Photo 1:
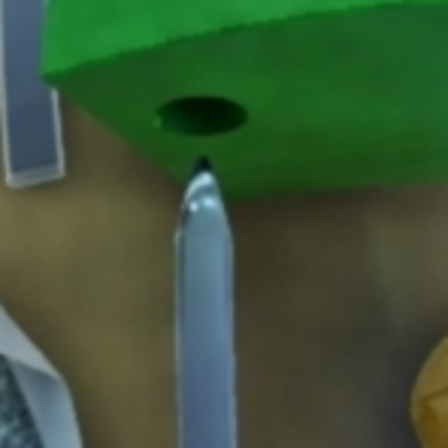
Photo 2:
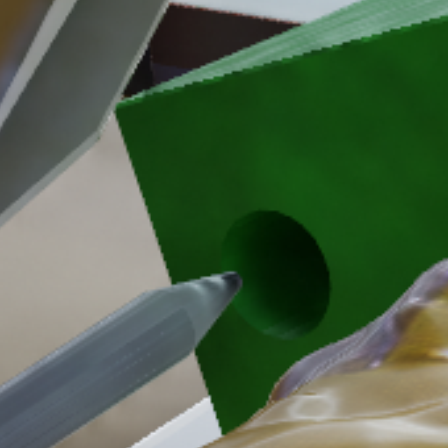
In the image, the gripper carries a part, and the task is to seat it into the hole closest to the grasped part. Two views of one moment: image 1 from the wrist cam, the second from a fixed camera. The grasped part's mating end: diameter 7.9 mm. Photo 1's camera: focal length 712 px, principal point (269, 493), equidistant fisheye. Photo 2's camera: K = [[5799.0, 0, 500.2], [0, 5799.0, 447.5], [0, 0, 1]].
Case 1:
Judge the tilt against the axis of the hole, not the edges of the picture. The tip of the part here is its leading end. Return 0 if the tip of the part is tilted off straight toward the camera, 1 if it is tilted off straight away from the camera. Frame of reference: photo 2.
0

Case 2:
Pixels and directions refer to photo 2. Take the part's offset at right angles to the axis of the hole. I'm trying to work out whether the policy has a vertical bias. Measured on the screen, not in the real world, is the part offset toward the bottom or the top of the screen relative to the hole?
Top

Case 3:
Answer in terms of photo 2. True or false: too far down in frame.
False

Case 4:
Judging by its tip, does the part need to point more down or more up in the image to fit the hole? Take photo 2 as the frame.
down

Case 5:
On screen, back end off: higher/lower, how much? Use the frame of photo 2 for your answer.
Lower, 6°

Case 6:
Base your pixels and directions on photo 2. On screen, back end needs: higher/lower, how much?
Higher, 6°

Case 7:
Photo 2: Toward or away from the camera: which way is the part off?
Toward the camera

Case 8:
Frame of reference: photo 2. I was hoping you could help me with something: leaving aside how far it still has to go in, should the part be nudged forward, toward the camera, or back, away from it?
back
